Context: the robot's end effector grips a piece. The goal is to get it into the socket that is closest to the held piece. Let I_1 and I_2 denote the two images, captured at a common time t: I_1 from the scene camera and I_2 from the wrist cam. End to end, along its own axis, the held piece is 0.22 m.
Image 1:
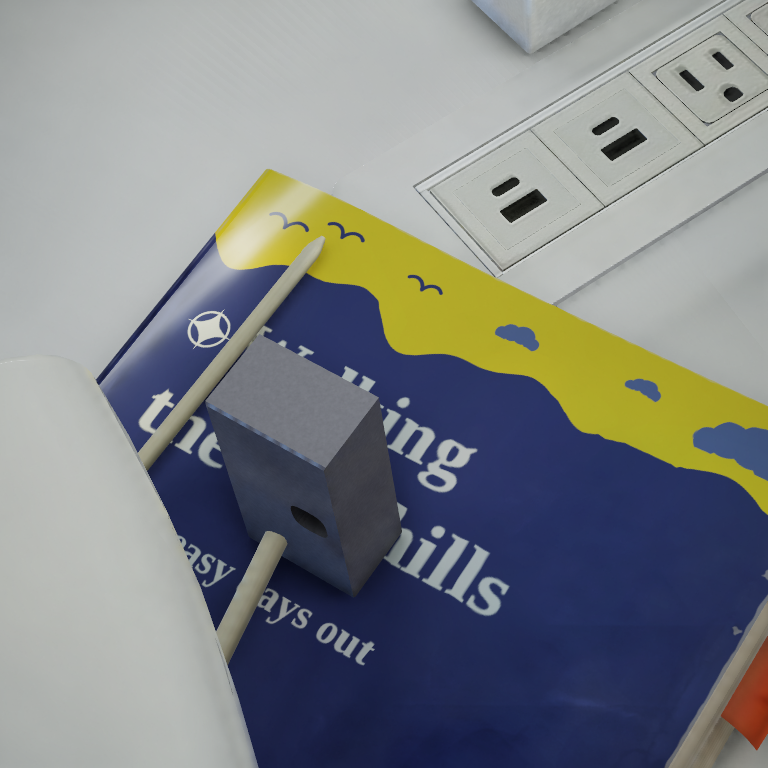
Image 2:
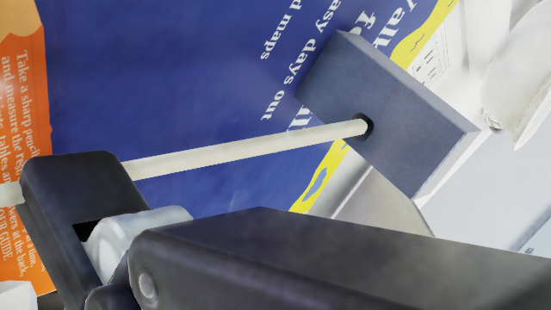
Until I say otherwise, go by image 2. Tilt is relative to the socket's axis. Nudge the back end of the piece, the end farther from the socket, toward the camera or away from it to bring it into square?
Toward the camera
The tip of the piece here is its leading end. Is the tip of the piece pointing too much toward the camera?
Yes
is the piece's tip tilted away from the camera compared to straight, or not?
no
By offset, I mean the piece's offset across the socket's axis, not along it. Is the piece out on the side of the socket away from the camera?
No
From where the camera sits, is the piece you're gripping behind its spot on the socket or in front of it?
In front
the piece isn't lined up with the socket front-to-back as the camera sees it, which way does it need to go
back, away from the camera
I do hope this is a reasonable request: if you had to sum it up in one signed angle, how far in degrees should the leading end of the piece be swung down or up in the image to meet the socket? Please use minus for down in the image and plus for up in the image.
-3°
